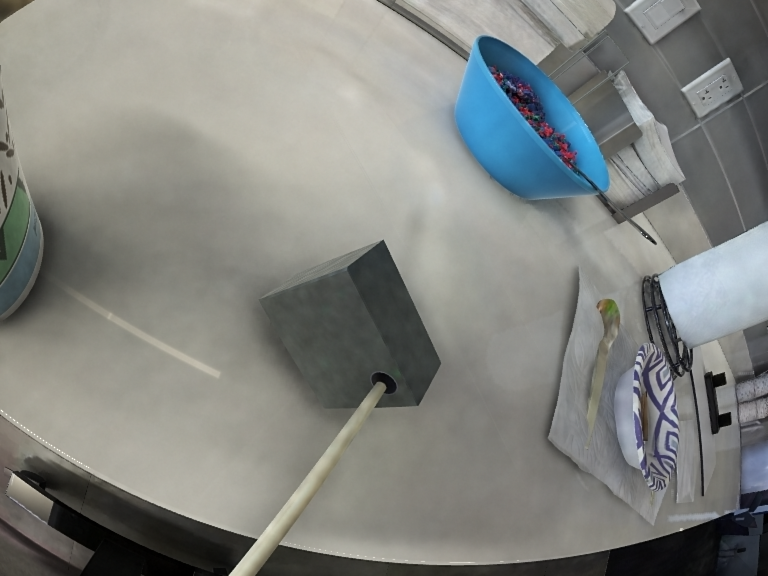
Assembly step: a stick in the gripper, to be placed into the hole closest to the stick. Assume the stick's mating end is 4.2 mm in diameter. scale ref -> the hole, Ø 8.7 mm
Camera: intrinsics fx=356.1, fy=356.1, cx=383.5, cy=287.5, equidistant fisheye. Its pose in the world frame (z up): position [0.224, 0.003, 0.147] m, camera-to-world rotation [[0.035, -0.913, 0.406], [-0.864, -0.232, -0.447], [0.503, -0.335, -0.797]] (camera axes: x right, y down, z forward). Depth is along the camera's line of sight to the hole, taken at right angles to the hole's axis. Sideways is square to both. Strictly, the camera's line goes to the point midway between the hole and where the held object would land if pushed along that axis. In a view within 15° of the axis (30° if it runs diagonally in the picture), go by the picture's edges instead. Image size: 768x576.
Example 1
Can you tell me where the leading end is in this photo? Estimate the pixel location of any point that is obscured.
(382, 384)
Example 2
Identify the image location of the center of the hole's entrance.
(383, 383)
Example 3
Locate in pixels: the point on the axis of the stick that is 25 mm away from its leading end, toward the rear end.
(338, 447)
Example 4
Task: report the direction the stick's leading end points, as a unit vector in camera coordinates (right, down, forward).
[0.49, -0.57, 0.66]
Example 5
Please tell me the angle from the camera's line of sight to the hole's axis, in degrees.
50°
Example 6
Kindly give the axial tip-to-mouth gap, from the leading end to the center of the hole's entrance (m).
0.0007 m
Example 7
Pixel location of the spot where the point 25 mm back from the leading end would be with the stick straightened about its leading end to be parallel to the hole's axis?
(341, 441)
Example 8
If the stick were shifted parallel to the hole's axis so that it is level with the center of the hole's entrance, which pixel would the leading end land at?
(383, 382)
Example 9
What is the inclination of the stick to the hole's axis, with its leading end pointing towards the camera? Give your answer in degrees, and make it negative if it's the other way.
11
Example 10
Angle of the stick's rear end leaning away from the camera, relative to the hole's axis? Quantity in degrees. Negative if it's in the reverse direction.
11
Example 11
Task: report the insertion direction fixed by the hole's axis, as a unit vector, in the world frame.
[0.73, -0.63, -0.26]
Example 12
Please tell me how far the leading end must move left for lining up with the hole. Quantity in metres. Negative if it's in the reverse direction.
-0.0002
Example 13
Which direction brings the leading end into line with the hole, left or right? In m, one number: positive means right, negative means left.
0.0002
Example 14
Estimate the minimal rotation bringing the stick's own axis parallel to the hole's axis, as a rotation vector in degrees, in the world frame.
[6, 9, -4]
